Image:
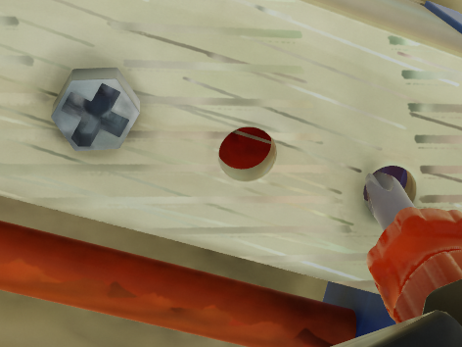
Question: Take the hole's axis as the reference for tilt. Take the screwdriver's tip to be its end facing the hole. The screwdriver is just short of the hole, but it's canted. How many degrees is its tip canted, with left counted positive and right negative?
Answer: -2°
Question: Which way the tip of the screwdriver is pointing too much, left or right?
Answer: It points too much to the right.
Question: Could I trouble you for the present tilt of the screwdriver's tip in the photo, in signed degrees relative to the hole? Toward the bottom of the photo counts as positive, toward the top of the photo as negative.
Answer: +4°
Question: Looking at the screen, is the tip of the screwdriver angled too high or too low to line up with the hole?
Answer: Too low
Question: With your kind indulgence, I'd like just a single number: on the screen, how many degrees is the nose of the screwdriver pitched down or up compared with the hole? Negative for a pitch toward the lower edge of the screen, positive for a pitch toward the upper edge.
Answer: -4°
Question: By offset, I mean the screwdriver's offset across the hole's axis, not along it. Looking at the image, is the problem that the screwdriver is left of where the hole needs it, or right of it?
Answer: It's left of it.
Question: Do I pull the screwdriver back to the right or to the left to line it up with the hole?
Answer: right
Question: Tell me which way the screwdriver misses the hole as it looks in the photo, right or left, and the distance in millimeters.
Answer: Left, 5.1 millimeters
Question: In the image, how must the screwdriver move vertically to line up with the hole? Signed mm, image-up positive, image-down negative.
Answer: -5.2 mm
